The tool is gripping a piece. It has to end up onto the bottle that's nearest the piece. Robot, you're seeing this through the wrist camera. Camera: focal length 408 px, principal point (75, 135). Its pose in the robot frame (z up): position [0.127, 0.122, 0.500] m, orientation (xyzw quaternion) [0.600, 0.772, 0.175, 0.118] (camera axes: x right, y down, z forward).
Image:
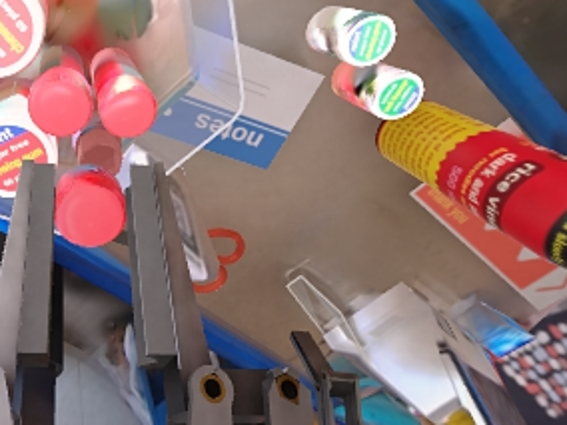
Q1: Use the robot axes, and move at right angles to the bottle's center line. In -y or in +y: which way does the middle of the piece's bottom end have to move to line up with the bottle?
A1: +y
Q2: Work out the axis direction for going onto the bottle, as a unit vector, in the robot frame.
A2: [0.00, 0.00, -1.00]
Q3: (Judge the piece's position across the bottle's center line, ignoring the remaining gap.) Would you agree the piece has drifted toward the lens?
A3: Yes
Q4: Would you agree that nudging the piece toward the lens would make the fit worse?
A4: Yes
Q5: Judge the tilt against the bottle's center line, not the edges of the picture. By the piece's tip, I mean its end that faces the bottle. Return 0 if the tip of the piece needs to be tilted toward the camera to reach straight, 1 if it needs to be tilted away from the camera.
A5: 0
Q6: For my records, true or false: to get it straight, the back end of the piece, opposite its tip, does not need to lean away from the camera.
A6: False
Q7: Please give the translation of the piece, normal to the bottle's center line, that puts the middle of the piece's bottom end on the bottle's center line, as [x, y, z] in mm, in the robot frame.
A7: [3.1, 10.1, 0.0]
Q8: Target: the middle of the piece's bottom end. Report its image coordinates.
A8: (88, 196)
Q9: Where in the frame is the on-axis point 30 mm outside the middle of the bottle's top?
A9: (106, 193)
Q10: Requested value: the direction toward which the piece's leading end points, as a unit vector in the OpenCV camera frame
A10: [-0.01, -0.24, 0.97]
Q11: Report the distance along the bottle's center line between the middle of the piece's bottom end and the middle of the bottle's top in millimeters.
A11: 41.2 mm
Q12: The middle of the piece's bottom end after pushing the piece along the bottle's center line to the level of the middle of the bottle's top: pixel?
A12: (83, 152)
